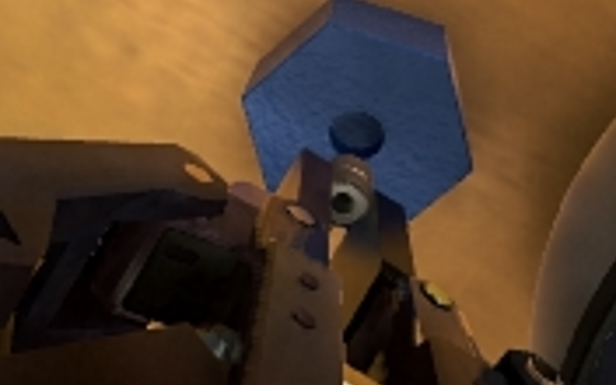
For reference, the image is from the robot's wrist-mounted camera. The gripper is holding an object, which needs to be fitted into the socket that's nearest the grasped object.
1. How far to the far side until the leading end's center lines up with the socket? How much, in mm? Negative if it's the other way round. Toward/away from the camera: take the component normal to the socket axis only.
3.3
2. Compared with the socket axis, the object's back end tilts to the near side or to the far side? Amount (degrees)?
0°
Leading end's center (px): (347, 177)
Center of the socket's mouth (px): (356, 135)
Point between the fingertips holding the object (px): (326, 217)
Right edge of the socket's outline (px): (383, 140)
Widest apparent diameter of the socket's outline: 55 px
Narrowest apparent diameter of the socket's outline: 50 px
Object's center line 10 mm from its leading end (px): (342, 203)
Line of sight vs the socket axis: 28°
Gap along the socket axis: 25.0 mm
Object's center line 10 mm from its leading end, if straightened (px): (343, 203)
